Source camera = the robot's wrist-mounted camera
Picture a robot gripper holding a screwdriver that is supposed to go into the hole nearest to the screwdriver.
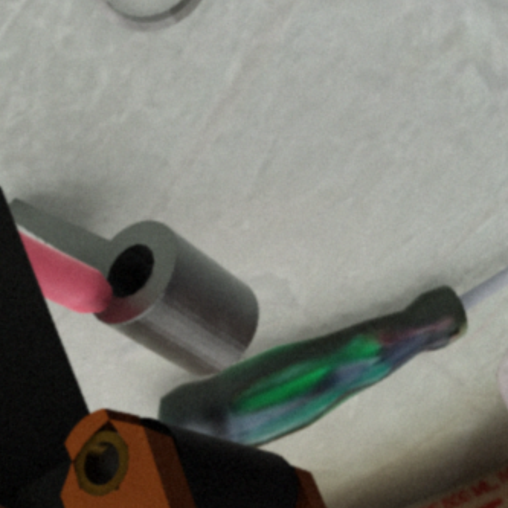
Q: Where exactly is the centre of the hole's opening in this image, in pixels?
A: [130, 270]

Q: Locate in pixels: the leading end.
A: [99, 297]

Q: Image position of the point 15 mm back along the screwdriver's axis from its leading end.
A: [52, 273]

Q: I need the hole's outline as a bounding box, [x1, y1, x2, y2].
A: [107, 244, 153, 297]

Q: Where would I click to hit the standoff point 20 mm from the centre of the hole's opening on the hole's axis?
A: [66, 227]

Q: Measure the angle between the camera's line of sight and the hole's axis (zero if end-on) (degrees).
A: 50 deg

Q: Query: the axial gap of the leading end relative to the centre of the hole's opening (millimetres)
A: 1.0 mm

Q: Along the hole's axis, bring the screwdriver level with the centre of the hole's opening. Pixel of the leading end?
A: [102, 299]

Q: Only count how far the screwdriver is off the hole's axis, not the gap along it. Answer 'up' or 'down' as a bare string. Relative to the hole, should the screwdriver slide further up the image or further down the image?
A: up

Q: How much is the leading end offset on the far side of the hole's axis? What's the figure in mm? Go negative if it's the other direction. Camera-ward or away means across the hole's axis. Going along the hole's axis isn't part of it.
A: 2.3

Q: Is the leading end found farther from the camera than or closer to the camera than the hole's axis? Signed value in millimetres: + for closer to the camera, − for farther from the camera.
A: -2.3
